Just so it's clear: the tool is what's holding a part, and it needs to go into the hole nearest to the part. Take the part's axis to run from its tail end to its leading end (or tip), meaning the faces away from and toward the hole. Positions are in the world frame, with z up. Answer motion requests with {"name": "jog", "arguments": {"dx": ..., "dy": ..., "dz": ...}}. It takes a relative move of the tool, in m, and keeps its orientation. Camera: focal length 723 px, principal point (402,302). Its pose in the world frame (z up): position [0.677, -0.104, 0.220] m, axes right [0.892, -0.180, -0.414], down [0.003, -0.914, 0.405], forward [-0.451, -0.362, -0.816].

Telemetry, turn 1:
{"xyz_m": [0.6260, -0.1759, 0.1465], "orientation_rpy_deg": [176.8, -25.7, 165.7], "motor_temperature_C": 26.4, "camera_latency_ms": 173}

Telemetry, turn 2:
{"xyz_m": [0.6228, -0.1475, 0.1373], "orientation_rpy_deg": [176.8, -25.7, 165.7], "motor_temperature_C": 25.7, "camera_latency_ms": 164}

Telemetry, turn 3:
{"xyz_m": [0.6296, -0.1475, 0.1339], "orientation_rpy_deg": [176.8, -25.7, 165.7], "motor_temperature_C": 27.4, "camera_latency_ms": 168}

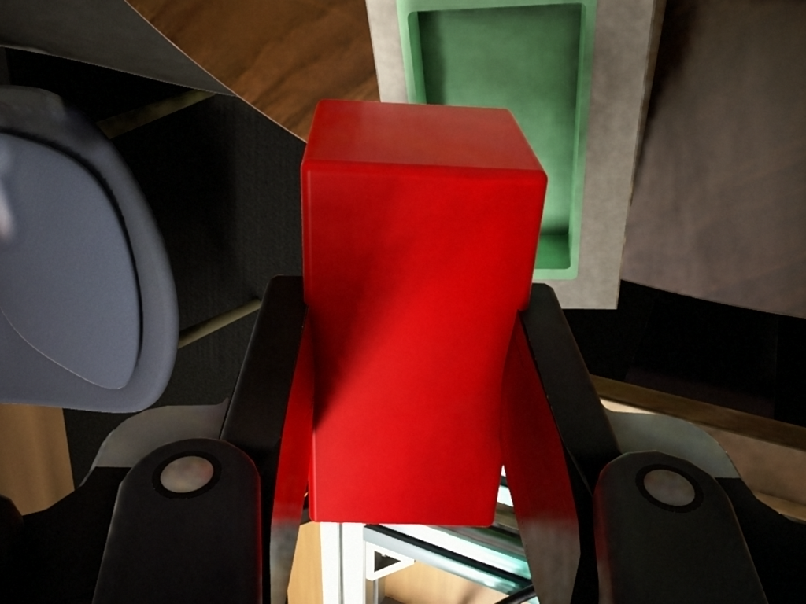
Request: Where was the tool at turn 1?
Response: [0.6260, -0.1759, 0.1465]
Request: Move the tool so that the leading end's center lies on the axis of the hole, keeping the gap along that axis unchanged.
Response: {"name": "jog", "arguments": {"dx": 0.0138, "dy": -0.0024, "dz": -0.0041}}
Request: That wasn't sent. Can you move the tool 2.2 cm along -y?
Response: {"name": "jog", "arguments": {"dx": 0.0000, "dy": -0.0220, "dz": 0.0000}}
